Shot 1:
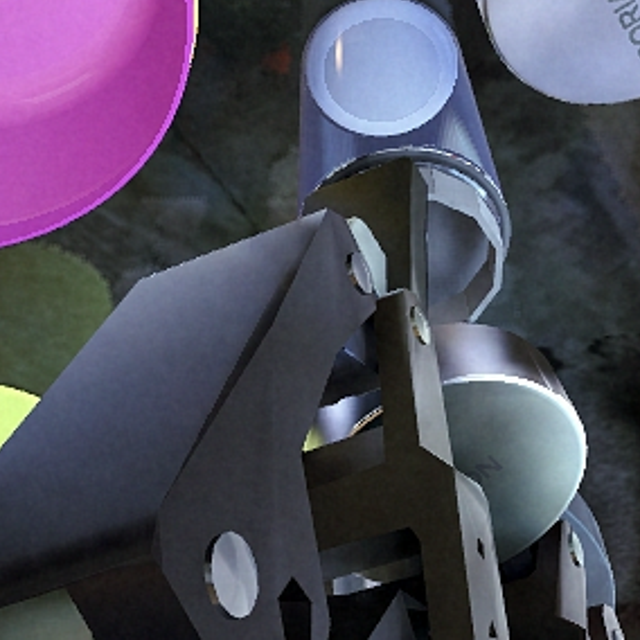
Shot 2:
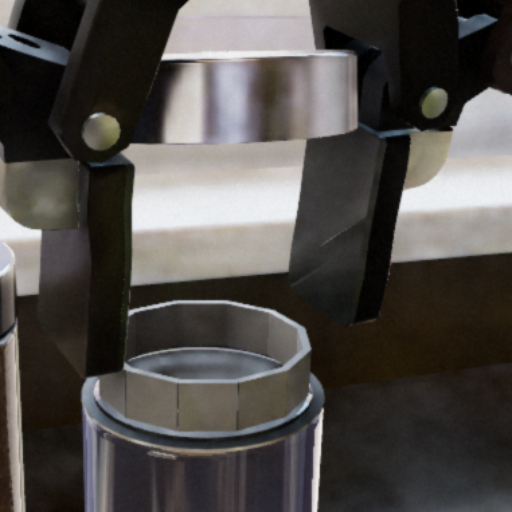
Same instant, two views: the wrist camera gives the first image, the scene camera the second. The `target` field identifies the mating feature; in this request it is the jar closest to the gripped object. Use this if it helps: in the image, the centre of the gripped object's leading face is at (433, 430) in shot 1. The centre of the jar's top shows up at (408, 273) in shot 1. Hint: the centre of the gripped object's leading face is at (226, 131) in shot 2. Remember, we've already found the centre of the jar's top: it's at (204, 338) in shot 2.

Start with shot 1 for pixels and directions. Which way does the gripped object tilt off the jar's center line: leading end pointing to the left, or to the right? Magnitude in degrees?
left, 8 deg
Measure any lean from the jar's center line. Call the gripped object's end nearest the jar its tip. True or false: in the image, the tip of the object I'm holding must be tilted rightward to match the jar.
True
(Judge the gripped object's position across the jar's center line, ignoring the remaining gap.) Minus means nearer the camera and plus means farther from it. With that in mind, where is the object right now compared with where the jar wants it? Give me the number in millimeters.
+3.1 mm
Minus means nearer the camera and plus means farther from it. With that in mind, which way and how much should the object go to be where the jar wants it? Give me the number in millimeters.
-3.1 mm
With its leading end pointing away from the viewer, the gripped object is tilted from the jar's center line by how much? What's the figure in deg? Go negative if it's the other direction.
2
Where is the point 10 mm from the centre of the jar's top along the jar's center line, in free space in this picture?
(413, 307)
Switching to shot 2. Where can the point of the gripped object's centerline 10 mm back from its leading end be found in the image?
(224, 70)
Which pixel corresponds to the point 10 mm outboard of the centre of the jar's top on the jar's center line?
(206, 284)
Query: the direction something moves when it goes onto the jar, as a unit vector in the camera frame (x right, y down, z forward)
[-0.04, 0.93, 0.36]
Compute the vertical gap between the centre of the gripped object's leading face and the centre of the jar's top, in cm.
3.68 cm
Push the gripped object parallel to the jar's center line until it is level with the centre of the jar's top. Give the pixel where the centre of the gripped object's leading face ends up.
(221, 335)
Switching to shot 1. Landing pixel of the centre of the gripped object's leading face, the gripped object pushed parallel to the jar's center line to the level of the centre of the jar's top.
(414, 284)
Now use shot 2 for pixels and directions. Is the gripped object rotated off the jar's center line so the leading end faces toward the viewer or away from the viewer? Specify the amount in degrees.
toward, 8 deg
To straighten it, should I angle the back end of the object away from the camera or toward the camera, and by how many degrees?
Toward the camera, 8 degrees
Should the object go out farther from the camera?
No
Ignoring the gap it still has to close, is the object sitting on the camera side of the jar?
No
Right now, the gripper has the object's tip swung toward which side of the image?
Right
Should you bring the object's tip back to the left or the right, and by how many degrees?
The left, 4°
